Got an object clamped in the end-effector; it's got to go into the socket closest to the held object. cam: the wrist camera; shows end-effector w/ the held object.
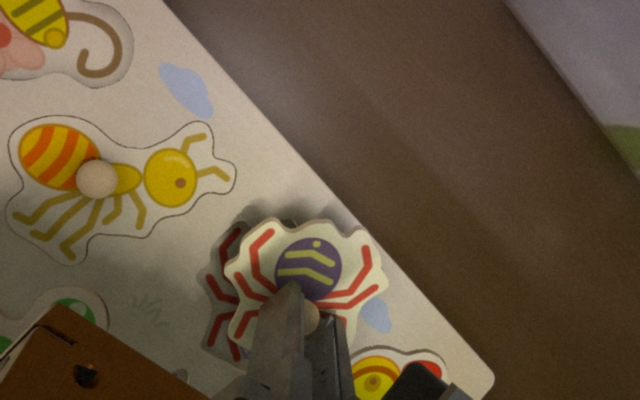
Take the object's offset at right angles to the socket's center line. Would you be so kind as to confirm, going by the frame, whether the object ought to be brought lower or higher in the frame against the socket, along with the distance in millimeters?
Lower, 6.8 mm
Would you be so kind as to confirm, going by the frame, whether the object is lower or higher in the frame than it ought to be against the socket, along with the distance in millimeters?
Higher, 6.8 mm
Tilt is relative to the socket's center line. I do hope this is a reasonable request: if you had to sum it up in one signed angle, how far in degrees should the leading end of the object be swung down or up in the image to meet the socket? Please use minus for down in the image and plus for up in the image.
-15°
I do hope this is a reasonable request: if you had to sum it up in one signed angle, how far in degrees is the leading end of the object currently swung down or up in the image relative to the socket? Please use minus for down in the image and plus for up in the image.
+15°
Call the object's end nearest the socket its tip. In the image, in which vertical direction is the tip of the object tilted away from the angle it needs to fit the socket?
Up
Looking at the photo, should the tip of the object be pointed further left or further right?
It should be pointed further left.
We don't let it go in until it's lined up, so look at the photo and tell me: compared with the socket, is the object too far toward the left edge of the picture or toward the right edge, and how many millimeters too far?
Toward the right edge, 7.7 mm
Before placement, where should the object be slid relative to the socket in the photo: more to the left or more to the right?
It should be slid more to the left.
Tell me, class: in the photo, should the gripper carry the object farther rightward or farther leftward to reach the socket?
It should carry it farther leftward.
